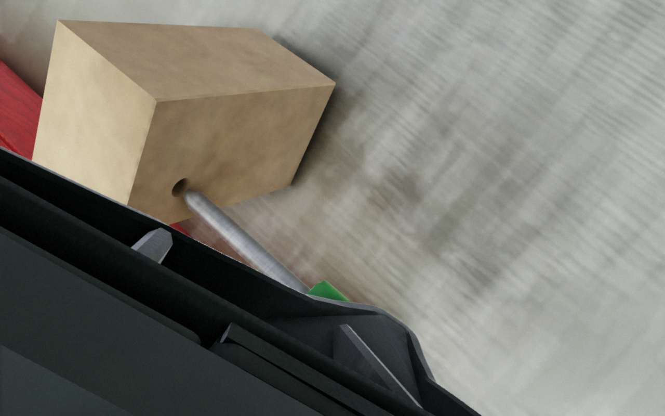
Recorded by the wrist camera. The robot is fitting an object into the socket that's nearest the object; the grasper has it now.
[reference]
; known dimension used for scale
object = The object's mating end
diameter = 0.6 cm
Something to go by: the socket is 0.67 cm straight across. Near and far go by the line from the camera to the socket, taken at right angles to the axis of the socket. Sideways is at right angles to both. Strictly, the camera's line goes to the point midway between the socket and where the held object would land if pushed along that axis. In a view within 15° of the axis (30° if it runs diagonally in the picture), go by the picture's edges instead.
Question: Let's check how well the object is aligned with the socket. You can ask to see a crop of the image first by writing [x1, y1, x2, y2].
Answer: [110, 160, 230, 280]
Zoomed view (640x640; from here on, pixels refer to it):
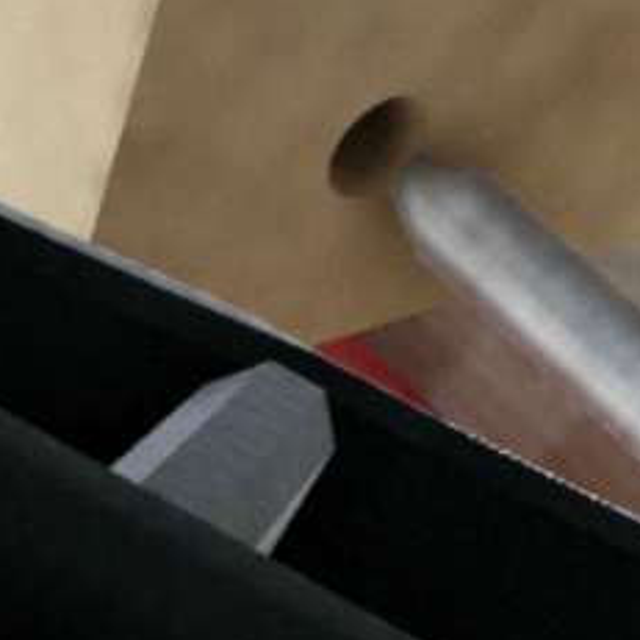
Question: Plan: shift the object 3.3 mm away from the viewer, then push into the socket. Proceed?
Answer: Not yet. That move goes the wrong way. Swing the object's rear end 3 degrees toward the viewer, pivoting on its leading end. Shift the object 3.3 mm toward the viewer. Then slide it straight in.
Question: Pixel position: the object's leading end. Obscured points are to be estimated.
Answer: (407, 172)
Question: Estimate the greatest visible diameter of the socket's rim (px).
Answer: 126 px
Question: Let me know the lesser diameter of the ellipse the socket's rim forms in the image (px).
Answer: 67 px
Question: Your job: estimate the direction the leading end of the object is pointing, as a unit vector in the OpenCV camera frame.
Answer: [-0.74, -0.61, 0.28]
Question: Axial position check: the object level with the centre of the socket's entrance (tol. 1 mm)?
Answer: Yes
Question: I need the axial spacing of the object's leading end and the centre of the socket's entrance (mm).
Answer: 0.4 mm
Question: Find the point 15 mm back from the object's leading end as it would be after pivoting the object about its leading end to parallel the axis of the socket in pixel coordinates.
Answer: (594, 335)
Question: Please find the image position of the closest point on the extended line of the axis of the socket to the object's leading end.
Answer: (383, 151)
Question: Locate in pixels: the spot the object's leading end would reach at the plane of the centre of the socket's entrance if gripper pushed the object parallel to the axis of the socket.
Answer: (403, 168)
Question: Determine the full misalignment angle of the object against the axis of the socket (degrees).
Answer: 3 degrees
